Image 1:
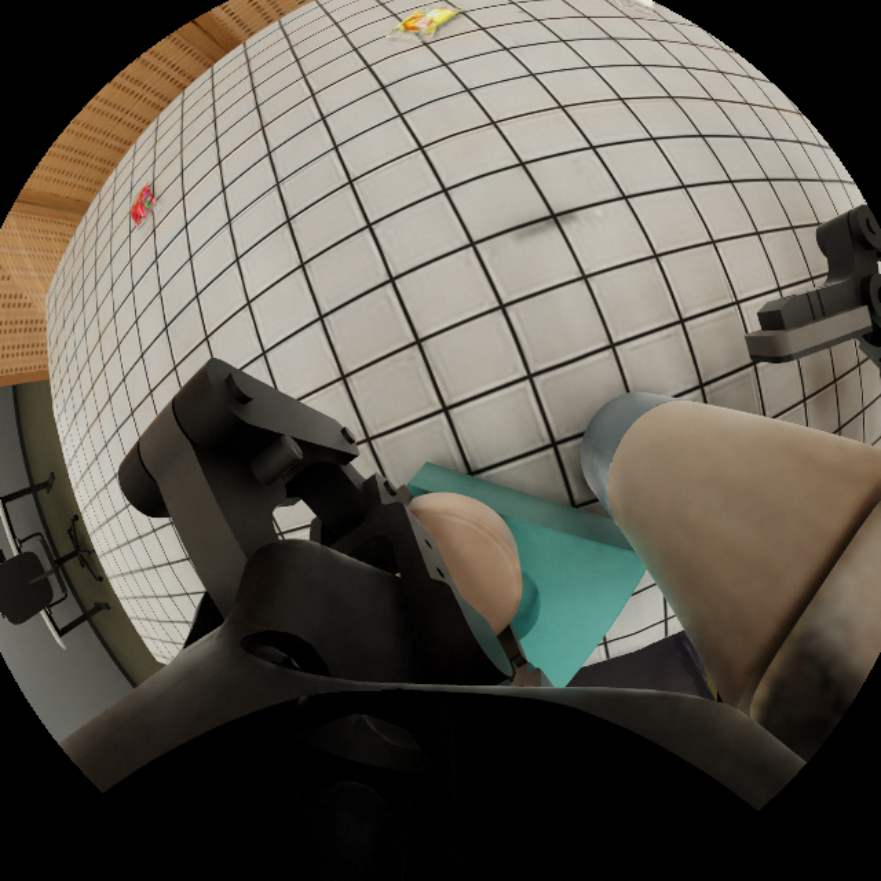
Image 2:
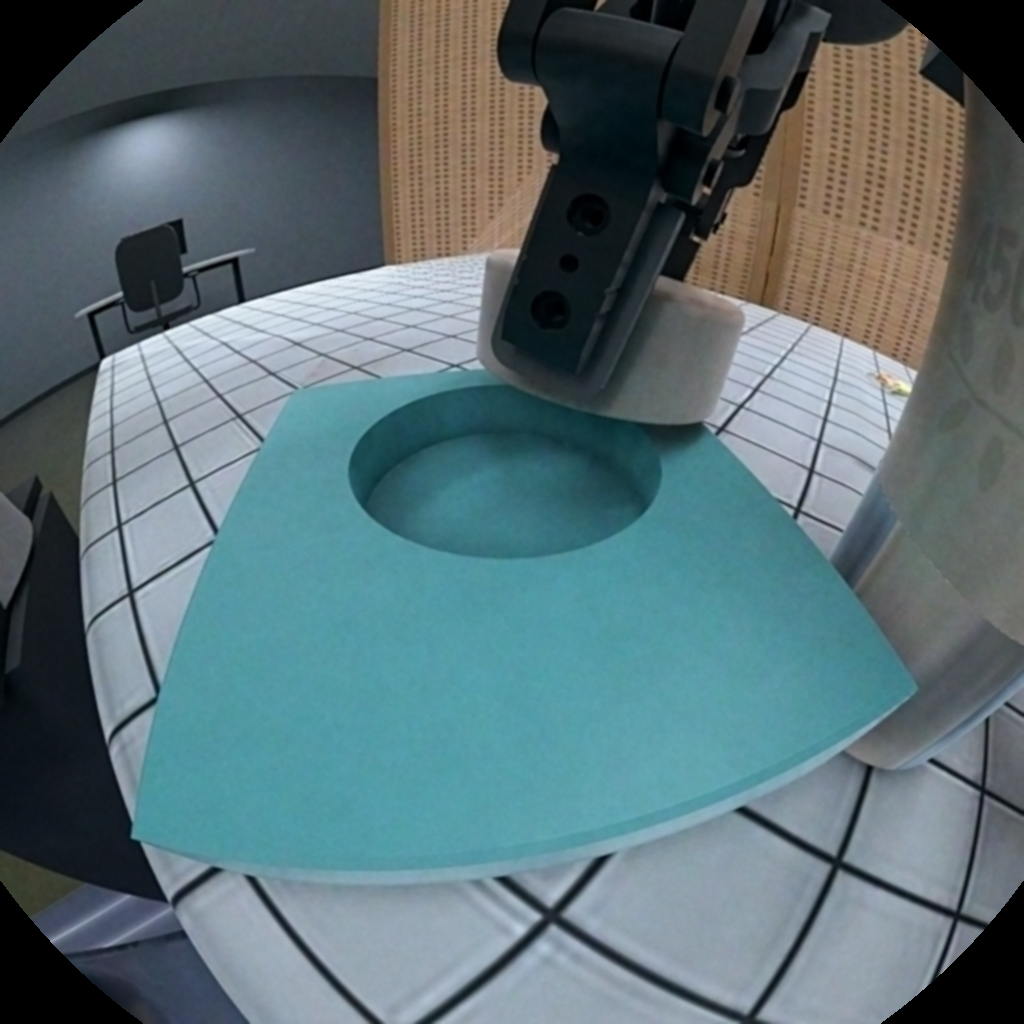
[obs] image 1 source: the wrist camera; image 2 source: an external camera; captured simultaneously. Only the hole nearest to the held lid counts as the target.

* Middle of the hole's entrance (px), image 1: (473, 608)
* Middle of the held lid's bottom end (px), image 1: (445, 562)
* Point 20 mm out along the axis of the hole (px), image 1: (468, 635)
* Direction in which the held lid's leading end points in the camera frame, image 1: [0.15, -0.08, 0.99]
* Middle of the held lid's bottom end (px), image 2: (598, 368)
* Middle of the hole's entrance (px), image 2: (505, 445)
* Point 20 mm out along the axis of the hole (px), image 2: (505, 357)
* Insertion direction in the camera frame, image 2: [-0.01, 0.77, 0.64]
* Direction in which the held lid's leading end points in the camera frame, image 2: [-0.13, 0.78, 0.61]
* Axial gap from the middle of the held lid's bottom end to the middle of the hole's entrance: 8.8 mm
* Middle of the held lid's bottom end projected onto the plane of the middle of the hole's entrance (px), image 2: (594, 398)
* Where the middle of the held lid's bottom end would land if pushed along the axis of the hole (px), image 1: (448, 552)
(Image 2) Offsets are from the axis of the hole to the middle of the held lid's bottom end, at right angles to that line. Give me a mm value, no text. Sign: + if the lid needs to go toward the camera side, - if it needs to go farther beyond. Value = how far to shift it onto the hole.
28.4
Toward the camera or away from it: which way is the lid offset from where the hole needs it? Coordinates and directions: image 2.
Away
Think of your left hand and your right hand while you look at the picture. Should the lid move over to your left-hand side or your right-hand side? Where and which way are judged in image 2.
It should move over to the left-hand side.
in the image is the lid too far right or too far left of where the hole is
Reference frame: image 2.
too far right
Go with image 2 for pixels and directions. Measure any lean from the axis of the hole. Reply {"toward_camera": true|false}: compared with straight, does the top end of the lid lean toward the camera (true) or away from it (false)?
{"toward_camera": false}
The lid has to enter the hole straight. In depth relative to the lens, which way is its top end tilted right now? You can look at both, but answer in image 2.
Away from the lens
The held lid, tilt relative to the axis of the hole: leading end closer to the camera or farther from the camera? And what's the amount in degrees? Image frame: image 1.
Farther, 7.0 degrees
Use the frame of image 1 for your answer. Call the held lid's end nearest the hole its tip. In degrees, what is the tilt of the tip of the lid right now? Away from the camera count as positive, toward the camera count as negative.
+7.0°
